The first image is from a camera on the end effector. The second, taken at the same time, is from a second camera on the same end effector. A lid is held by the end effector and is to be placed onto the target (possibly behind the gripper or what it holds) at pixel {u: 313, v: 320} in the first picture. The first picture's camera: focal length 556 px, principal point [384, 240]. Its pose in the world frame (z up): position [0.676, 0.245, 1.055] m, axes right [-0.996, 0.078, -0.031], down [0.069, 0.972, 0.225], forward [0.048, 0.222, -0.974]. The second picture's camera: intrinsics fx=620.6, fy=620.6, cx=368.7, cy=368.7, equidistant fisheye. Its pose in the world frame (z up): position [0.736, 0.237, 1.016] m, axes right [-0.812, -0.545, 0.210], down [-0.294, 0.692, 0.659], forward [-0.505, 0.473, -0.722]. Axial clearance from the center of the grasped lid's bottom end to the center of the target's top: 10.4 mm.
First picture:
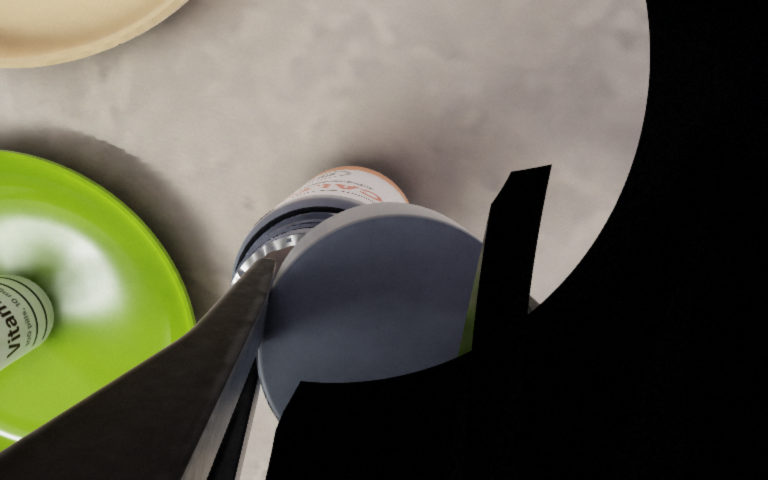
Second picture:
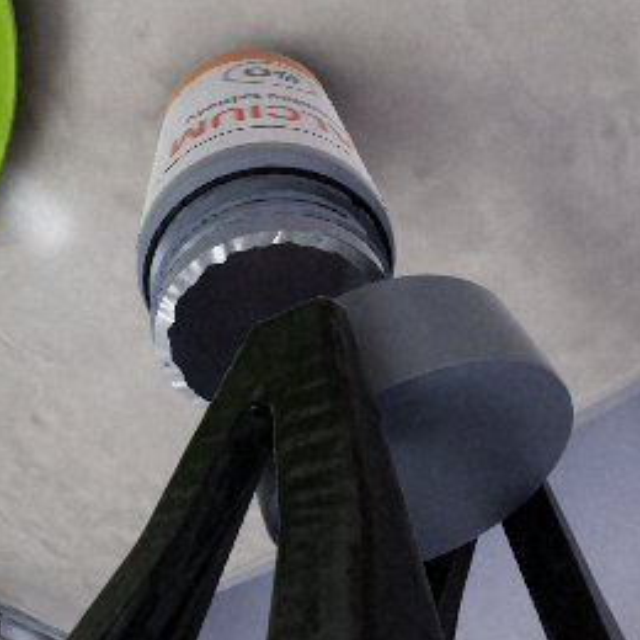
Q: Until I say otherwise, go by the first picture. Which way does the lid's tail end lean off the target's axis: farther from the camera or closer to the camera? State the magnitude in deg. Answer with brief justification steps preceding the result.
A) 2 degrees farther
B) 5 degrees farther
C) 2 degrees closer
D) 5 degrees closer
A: Leading end at [387, 320]
10 mm back along its center line: [392, 337]
If it were straight, that would be at [386, 340]
The difference has a component of 4.0 px closer to the camera
At about 4.97 px/mm, that's 4.0 / 4.97 = 0.8 mm
Its tail end leans asin(0.8 / 10) = 5° that way, so its leading end points farther from the camera
Answer: D
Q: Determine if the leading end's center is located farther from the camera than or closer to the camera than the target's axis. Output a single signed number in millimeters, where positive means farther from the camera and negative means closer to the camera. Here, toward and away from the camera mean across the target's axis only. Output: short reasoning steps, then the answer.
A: The first picture: leading end at [387, 320], target at [313, 320]
The second picture: leading end at [387, 401], target at [278, 340]
Let g be the gap along the axis, d the offset away from the first picture's camera, and s the offset to the right in the first picture
s ≈ 15.6 mm
In the first picture it looks -5.7 mm out along the axis: 0.39 g + 0.91 d - 0.14 s = -5.7
In the second picture it looks 12.5 mm out along the axis: 0.63 g + 0.45 d + 0.63 s = 12.5
Solving: g = 10.1 mm, d = -8.2 mm
Answer: -8.2
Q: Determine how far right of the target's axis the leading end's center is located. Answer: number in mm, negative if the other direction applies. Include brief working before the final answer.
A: Leading end at [387, 320], target at [313, 320]
Gap along the axis ≈ 10.4 mm
Pushed straight on, it lands at [389, 303]
Its miss has a component of 69.2 px right
Scale that way ≈ 4.44 px/mm
Offset = 69.2 / 4.44 = 15.6 mm
Answer: 15.6
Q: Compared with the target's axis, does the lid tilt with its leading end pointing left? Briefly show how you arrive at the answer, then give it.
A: Leading end at [387, 320]
10 mm back along its center line: [392, 337]
If it were straight, that would be at [386, 340]
The difference has a component of 5.3 px right
At about 5.3 px/mm, that's 5.3 / 5.3 = 1.0 mm
Its tail end leans asin(1.0 / 10) = 6° that way, so its leading end points left
Answer: yes
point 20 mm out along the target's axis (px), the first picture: [297, 359]
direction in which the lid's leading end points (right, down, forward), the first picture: [-0.09, -0.17, 0.98]
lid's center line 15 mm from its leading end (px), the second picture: [423, 471]
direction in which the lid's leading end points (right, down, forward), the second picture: [-0.33, -0.66, 0.68]
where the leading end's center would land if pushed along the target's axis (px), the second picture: [374, 359]
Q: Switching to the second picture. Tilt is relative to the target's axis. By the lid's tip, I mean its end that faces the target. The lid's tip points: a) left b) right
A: a
